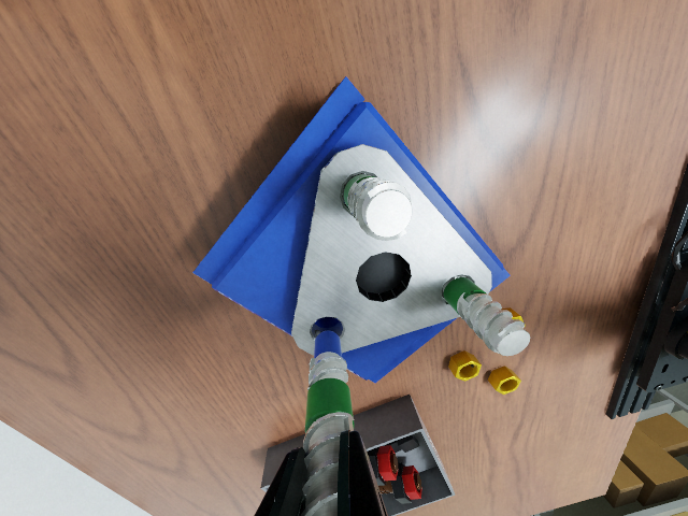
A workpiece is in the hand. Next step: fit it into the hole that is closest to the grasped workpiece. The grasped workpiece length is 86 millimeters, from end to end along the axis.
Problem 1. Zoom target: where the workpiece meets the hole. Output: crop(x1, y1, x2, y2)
crop(240, 280, 420, 460)
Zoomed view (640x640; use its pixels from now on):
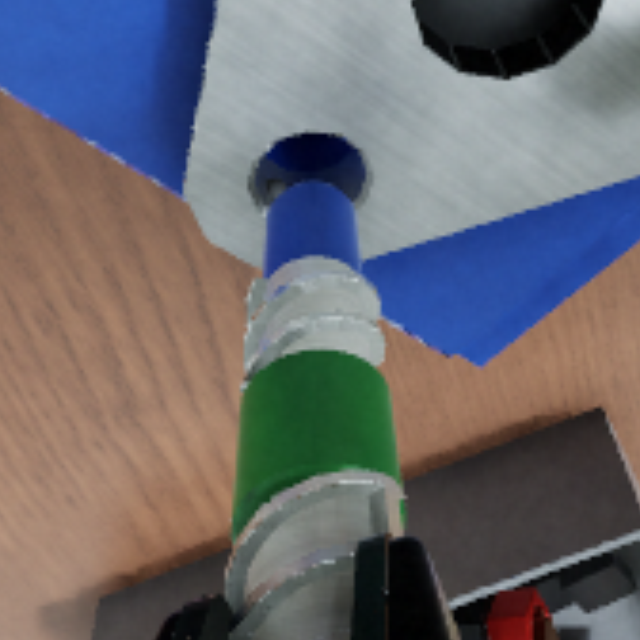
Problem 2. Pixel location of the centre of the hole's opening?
(311, 181)
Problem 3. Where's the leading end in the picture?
(311, 209)
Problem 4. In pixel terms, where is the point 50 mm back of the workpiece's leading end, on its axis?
(318, 488)
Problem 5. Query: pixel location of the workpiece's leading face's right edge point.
(351, 207)
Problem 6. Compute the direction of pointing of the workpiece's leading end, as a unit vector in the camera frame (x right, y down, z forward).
[-0.08, -0.33, 0.94]
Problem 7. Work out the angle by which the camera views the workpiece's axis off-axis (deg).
39 degrees
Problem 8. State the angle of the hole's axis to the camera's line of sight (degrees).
41 degrees
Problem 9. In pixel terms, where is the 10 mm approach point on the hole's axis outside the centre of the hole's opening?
(313, 221)
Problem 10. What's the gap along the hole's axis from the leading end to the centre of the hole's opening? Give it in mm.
8.3 mm
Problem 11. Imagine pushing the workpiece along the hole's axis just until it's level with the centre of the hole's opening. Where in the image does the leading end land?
(309, 178)
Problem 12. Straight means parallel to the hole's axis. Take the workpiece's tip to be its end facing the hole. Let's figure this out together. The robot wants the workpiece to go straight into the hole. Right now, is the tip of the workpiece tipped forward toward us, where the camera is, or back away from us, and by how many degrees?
Back away from us, 4 degrees.
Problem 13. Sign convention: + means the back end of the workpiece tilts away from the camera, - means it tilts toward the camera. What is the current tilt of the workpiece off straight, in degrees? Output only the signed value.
-4
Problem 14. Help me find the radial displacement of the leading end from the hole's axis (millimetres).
1.0 mm
